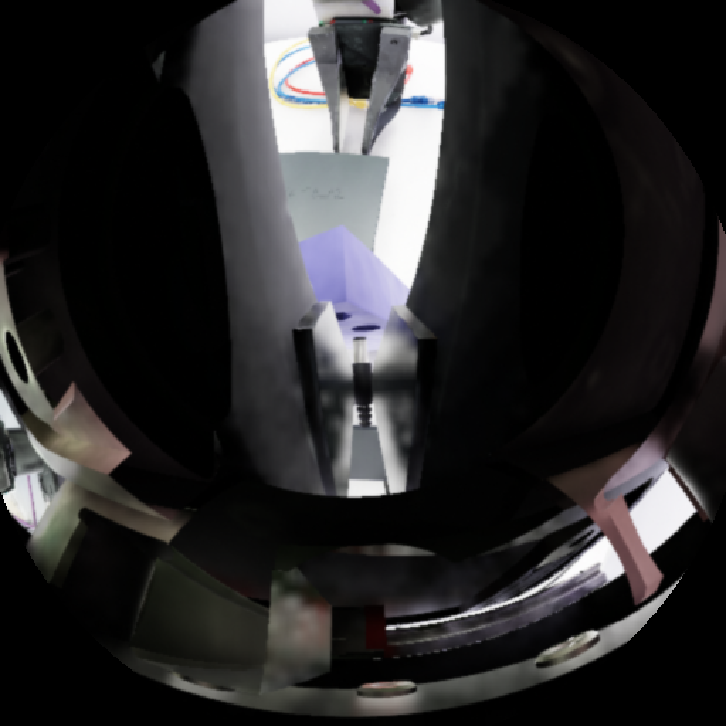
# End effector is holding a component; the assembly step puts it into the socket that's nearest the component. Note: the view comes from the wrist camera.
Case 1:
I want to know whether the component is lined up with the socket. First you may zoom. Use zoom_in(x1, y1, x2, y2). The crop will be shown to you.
zoom_in(290, 270, 440, 420)
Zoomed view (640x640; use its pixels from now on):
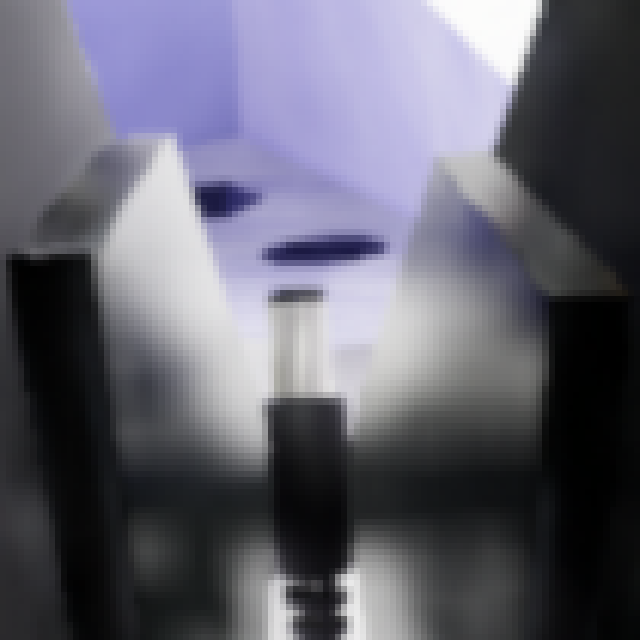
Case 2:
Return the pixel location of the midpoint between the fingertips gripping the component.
[305, 399]
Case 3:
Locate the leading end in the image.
[296, 291]
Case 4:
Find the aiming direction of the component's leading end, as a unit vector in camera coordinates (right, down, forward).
[-0.06, -1.00, -0.02]
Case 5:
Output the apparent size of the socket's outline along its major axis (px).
128
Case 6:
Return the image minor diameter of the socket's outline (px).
26
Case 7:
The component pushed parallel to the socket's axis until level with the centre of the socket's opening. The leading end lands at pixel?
[293, 255]
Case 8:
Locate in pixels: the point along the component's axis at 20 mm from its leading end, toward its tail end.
[310, 502]
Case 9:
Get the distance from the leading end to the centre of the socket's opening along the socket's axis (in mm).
3
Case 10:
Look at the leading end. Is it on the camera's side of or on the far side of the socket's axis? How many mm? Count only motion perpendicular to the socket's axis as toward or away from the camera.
Hard to tell from this view: somewhere between 6 mm to the camera's side and 6 mm to the far side. A closer look or another angle would help.
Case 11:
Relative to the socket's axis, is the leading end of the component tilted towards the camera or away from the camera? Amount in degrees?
6° towards
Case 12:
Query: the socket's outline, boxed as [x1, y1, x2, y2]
[260, 237, 388, 264]
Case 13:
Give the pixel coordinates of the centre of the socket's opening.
[324, 251]
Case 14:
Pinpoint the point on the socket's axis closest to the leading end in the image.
[327, 287]
